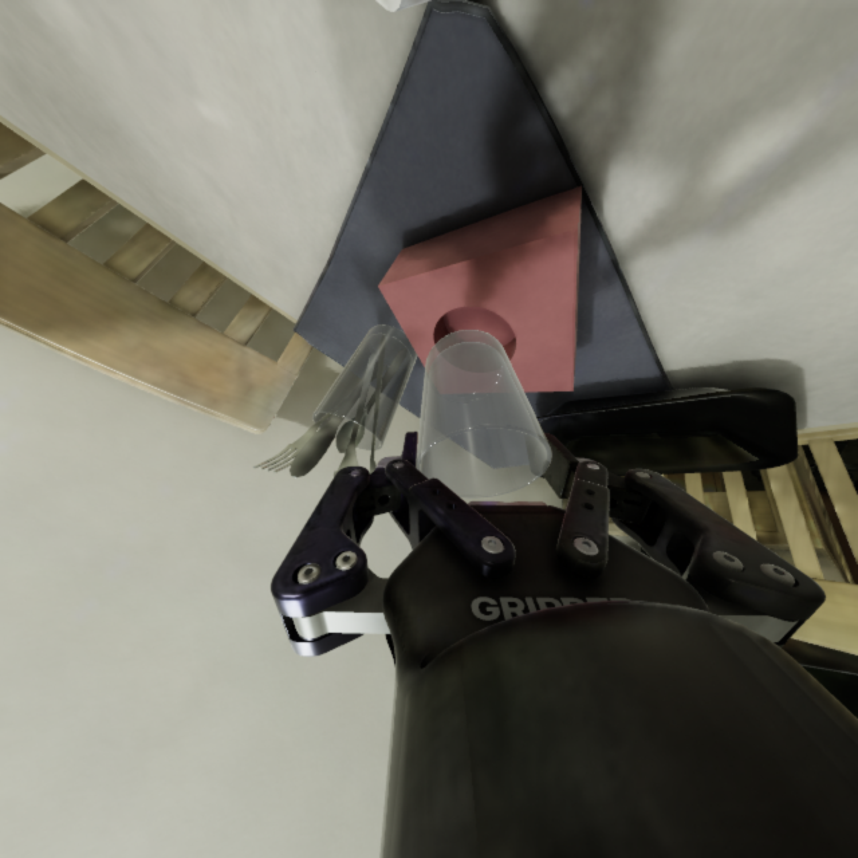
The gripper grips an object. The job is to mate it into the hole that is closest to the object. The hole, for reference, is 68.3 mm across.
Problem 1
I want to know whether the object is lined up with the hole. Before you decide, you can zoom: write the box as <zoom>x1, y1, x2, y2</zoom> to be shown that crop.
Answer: <zoom>360, 290, 630, 560</zoom>
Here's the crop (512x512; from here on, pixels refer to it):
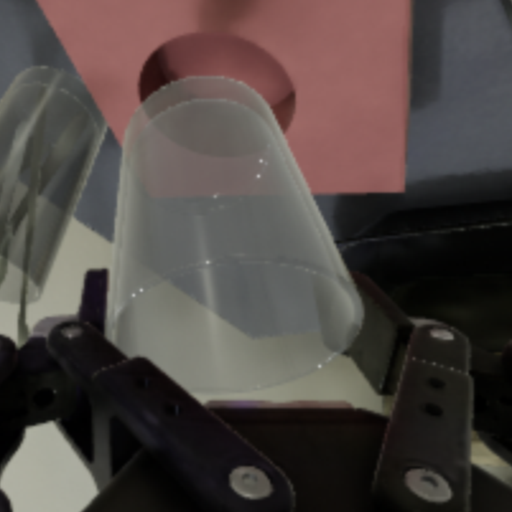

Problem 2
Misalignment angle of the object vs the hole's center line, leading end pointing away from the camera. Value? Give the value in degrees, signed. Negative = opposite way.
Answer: 15

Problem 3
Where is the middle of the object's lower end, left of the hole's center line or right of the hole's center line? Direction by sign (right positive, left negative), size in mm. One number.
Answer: -0.9

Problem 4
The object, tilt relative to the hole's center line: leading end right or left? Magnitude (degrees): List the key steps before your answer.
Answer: Leading end at (198, 143)
50 mm back along its center line: (211, 226)
If it were straight, that would be at (166, 238)
The difference has a component of 38.0 px right
At about 2.69 px/mm, that's 38.0 / 2.69 = 14.1 mm
Its tail end leans asin(14.1 / 50) = 16° that way, so its leading end points left
Answer: left, 16°

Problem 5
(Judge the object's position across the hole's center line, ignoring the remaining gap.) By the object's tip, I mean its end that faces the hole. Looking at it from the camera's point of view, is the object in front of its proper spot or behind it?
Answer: behind

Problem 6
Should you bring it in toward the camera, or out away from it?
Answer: In toward the camera
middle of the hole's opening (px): (213, 102)
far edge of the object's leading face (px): (185, 198)
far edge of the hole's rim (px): (197, 152)
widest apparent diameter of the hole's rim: 159 px
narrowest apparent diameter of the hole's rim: 123 px
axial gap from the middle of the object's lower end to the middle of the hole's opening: 19.2 mm
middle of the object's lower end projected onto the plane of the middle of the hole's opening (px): (208, 111)
